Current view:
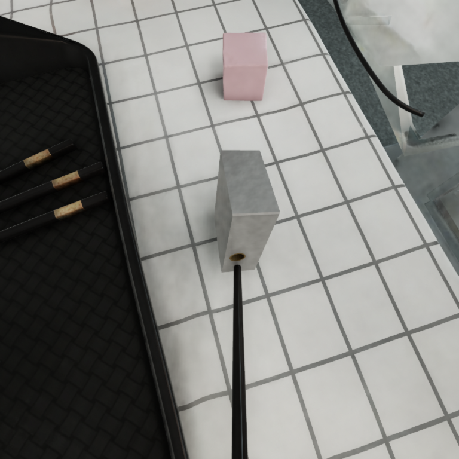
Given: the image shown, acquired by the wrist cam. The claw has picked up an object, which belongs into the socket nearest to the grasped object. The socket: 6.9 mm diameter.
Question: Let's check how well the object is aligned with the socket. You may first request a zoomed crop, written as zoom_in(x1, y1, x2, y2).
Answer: zoom_in(180, 230, 280, 330)
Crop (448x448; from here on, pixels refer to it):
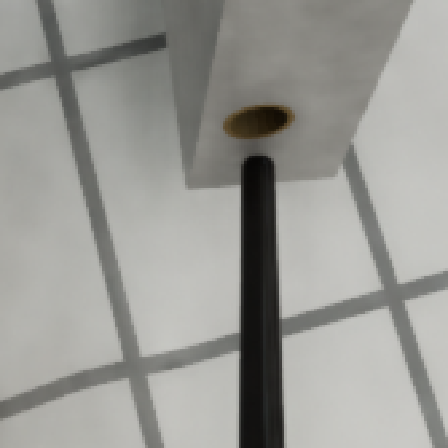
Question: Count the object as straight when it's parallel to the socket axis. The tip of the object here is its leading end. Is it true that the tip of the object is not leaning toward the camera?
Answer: Yes
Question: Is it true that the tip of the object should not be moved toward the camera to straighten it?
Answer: No
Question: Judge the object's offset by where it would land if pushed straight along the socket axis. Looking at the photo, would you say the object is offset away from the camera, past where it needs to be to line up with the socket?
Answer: Yes
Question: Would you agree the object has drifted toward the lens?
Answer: No
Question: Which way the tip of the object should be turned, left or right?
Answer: It should be turned to the left.
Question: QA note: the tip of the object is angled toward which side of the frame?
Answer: Right
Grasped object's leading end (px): (258, 160)
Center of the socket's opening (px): (258, 122)
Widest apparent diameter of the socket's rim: 60 px
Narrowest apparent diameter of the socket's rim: 28 px
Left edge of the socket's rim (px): (228, 127)
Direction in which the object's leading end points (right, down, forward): [0.01, -0.79, 0.62]
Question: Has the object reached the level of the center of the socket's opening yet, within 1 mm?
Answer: Yes
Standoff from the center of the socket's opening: 0.4 mm
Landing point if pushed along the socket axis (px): (257, 157)
